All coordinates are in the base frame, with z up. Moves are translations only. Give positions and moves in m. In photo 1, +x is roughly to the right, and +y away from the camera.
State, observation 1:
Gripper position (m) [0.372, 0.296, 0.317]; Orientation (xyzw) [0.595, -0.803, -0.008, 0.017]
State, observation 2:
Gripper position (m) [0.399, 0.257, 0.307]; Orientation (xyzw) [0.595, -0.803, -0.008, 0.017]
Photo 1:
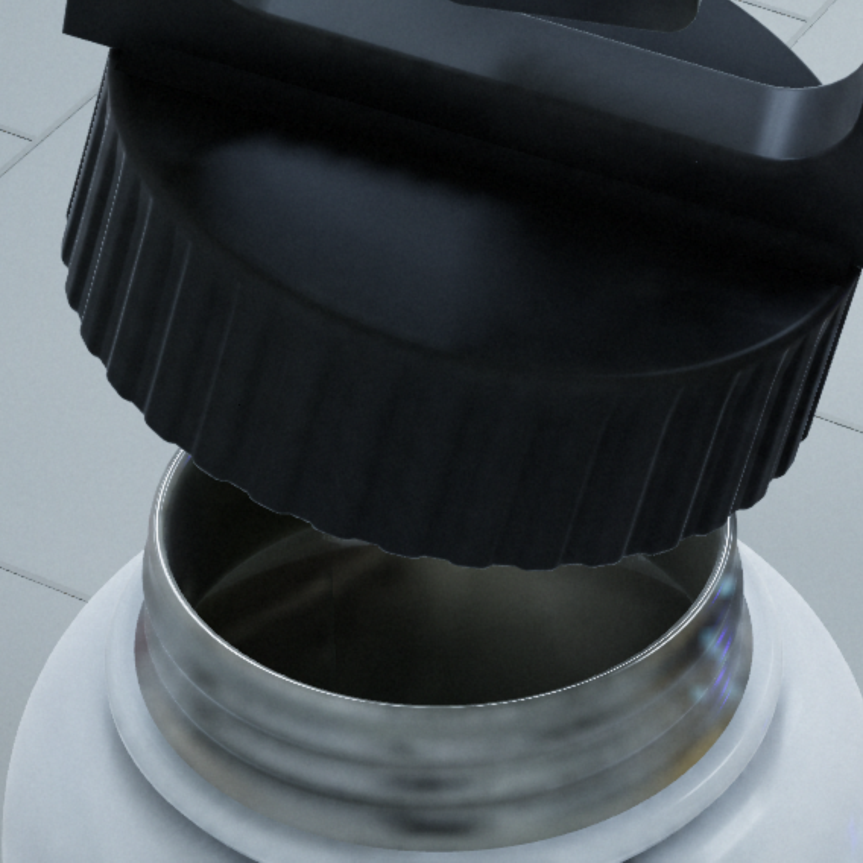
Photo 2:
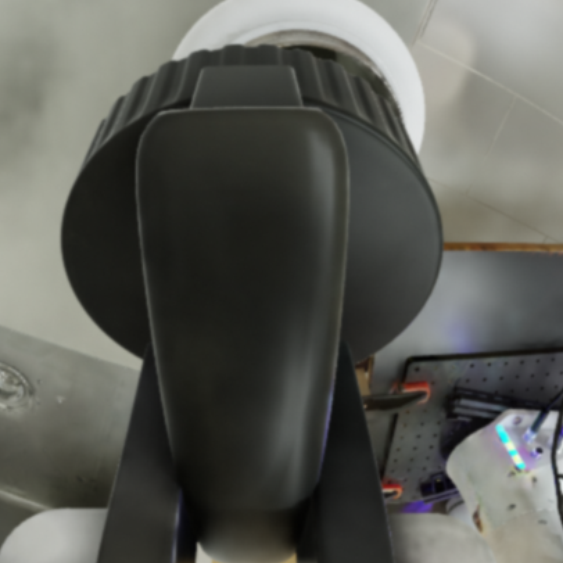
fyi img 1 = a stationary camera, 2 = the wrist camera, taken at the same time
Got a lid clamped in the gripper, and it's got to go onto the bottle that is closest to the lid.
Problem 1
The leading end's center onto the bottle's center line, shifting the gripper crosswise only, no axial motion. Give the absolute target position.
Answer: [0.400, 0.270, 0.307]

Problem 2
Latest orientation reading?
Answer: [0.595, -0.803, -0.008, 0.017]

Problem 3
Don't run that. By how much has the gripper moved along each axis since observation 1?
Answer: [0.027, -0.039, -0.010]

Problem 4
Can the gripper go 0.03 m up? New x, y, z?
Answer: [0.399, 0.257, 0.337]
